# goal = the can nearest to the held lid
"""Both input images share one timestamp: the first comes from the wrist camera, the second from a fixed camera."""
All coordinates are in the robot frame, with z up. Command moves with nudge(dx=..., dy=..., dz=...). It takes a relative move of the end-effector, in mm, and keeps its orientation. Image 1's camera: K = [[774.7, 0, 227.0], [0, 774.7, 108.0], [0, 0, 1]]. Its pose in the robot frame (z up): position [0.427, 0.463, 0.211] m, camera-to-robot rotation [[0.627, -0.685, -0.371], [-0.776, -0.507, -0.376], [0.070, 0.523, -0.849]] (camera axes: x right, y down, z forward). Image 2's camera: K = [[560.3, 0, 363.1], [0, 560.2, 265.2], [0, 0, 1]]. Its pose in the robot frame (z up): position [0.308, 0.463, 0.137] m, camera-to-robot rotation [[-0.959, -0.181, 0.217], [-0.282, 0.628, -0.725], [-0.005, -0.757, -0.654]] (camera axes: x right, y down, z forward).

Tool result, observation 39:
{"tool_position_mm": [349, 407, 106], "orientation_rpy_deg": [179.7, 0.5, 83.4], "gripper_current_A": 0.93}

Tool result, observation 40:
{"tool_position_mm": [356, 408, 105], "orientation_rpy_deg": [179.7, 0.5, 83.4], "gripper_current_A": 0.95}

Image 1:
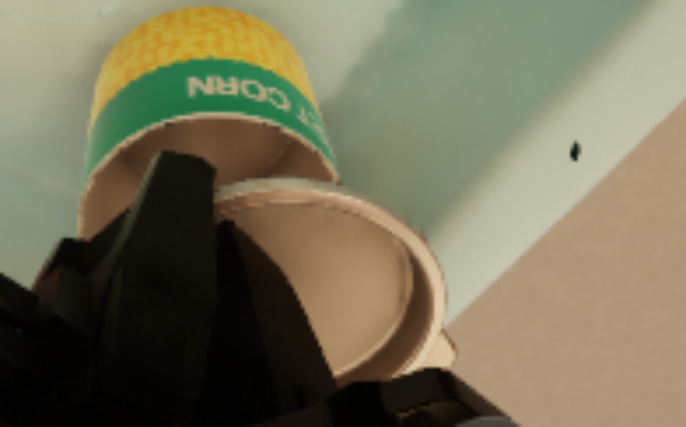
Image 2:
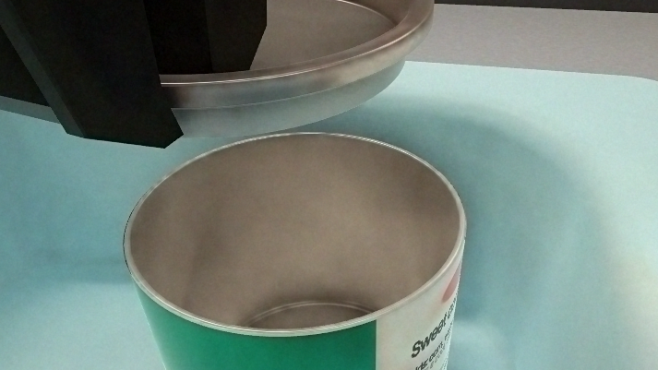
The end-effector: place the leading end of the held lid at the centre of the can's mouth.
nudge(dx=-10, dy=5, dz=-25)
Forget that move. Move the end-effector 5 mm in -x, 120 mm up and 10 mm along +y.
nudge(dx=-5, dy=10, dz=120)
